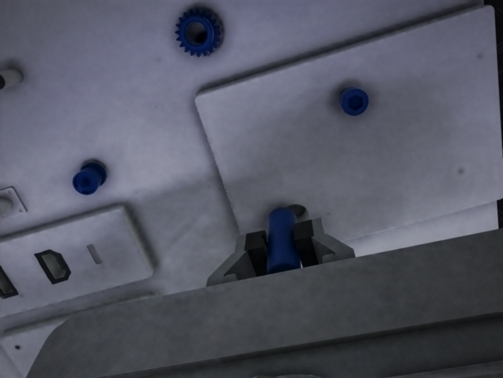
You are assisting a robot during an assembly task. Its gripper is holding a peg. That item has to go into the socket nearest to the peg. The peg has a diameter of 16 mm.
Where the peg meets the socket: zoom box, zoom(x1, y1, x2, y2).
zoom(210, 190, 340, 320)
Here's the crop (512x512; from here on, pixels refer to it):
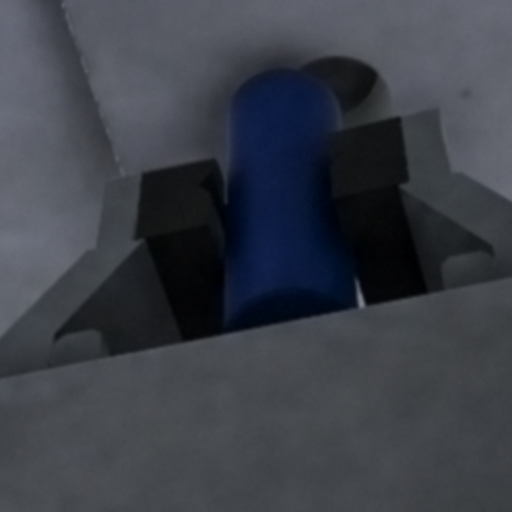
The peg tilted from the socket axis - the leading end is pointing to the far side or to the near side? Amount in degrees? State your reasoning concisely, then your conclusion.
If it were straight, the peg would be seen about 28° from end-on
It's seen about 33° from end-on
Its rear end leans 33 - 28 = 5° to the far side, so its leading end points to the near side
=> near side, 5 degrees
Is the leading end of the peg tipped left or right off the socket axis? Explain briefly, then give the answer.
Leading end at (283, 114)
30 mm back along its center line: (288, 244)
If it were straight, that would be at (304, 224)
The difference has a component of 19.5 px left
At about 7.94 px/mm, that's 19.5 / 7.94 = 2.5 mm
Its rear end leans asin(2.5 / 30) = 5° that way, so its leading end points right
=> right
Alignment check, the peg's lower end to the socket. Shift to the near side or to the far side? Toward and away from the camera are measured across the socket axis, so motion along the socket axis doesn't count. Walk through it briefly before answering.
Leading end at (283, 114), socket at (333, 109)
Gap along the axis ≈ 4.8 mm
Pushed straight in, it lands at (281, 99)
Its miss has a component of 20.6 px to the near side
Scale that way ≈ 6.09 px/mm
Offset = 20.6 / 6.09 = 3.4 mm
=> far side
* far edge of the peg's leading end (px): (294, 159)
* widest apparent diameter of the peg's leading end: 112 px
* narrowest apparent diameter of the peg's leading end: 94 px
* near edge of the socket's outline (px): (323, 58)
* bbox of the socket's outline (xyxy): [276, 57, 390, 158]
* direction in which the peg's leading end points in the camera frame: [0.05, -0.48, 0.87]
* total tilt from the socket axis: 7 degrees
